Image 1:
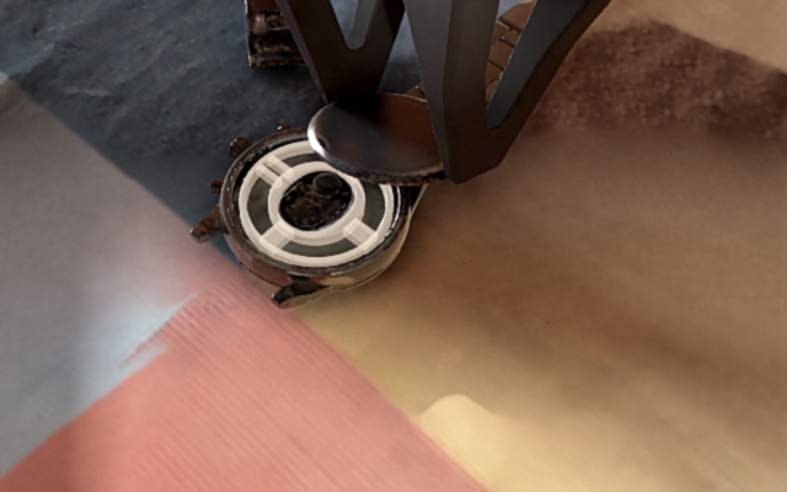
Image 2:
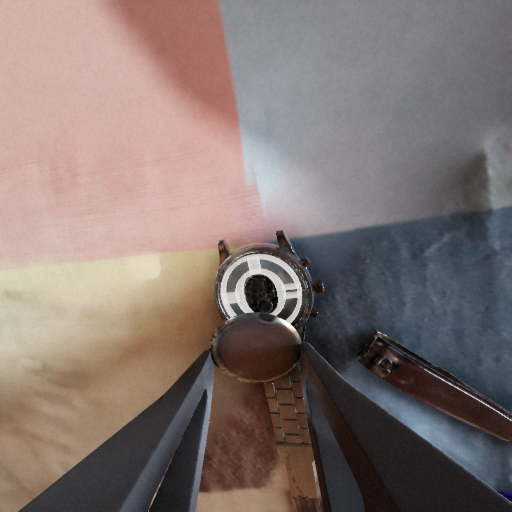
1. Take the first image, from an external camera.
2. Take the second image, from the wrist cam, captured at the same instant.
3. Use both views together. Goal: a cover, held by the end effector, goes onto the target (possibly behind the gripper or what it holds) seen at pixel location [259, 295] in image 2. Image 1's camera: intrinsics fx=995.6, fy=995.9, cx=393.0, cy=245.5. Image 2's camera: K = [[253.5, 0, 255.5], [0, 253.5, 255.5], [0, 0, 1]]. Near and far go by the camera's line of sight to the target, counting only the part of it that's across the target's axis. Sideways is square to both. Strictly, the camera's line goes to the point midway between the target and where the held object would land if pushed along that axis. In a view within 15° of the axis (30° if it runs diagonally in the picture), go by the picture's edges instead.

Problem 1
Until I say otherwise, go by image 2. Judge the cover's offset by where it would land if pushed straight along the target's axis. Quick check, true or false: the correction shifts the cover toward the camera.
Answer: True

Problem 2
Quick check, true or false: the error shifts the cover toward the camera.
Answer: False

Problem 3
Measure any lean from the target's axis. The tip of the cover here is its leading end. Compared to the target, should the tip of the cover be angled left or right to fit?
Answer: Right.

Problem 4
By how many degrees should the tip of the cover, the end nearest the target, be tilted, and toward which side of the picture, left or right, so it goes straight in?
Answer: 16° to the right

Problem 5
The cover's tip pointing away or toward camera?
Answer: toward
